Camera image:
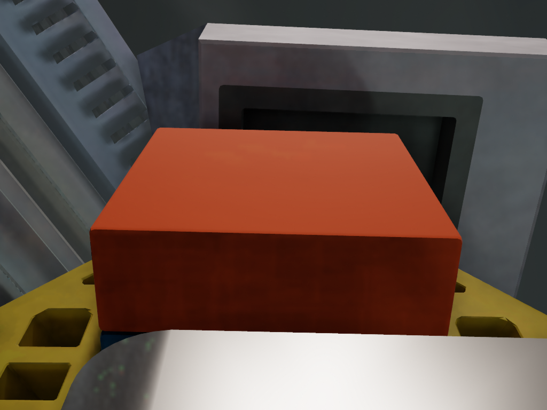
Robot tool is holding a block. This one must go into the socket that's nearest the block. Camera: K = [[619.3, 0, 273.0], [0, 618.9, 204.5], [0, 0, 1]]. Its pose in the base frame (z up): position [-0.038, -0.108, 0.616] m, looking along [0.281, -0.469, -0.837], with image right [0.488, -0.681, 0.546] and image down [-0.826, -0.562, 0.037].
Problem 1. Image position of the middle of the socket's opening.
[339, 208]

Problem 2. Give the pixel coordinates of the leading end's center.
[274, 238]

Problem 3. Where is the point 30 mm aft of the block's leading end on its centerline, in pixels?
[273, 302]

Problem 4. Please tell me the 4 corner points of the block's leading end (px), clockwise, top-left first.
[156, 126], [398, 132], [377, 335], [167, 329]

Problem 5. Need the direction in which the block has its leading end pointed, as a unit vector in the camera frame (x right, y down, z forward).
[0.01, -0.39, 0.92]

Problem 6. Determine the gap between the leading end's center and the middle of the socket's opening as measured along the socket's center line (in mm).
23.2 mm

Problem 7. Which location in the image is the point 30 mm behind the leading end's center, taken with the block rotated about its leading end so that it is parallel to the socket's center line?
[273, 310]

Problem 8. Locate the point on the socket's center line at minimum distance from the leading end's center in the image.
[348, 250]

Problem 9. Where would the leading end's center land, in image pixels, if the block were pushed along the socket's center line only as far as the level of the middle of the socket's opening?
[275, 197]

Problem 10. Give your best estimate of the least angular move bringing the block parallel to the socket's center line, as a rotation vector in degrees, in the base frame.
[2, -2, 2]

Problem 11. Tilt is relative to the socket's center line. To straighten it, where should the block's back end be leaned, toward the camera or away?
It should be leaned away from the camera.

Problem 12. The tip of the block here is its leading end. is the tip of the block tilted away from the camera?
yes

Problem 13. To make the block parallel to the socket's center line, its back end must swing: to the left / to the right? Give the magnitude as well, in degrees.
0 degrees

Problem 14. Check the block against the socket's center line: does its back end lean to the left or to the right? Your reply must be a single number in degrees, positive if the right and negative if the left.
0

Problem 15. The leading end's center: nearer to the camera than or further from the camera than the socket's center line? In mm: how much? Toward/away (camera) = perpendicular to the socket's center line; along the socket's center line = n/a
nearer, 5.4 mm

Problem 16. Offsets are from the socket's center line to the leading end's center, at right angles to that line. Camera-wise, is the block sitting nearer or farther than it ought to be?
nearer

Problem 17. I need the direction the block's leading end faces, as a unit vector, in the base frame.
[0.58, -0.22, -0.78]

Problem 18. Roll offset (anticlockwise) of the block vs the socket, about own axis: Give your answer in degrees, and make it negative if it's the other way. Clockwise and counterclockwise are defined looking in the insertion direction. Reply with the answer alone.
+1
